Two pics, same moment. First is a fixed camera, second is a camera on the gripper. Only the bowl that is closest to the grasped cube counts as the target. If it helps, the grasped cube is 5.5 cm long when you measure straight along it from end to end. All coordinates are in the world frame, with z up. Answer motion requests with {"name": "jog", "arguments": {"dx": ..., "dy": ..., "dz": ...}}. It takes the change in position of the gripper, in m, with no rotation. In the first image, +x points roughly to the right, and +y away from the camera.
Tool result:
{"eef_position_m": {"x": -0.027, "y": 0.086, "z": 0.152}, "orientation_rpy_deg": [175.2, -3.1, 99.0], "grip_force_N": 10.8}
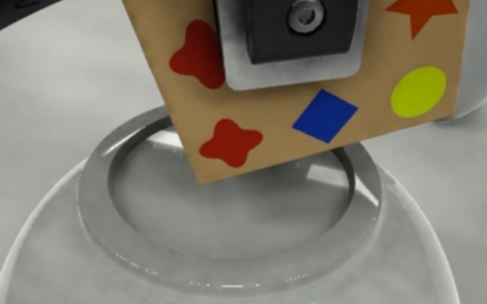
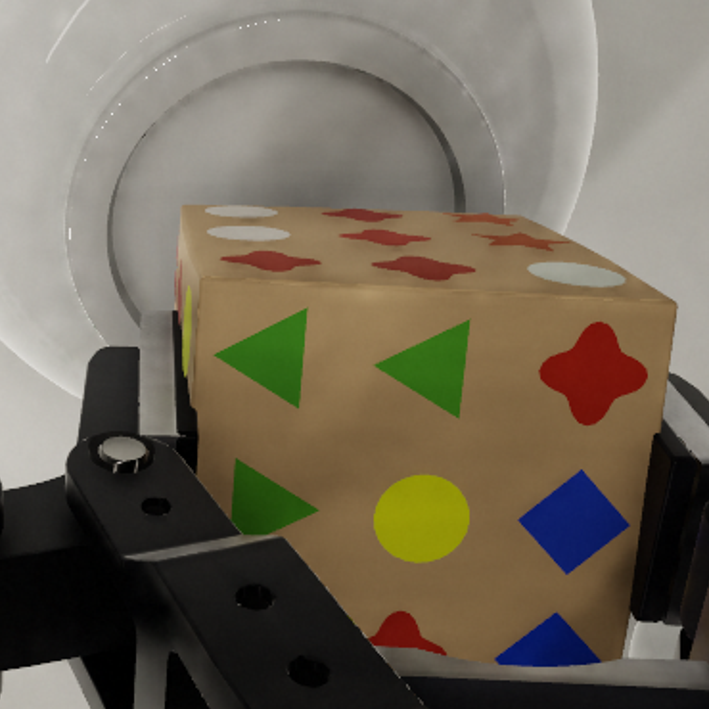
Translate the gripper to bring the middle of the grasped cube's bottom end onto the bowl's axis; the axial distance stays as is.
{"name": "jog", "arguments": {"dx": -0.015, "dy": -0.010, "dz": 0.000}}
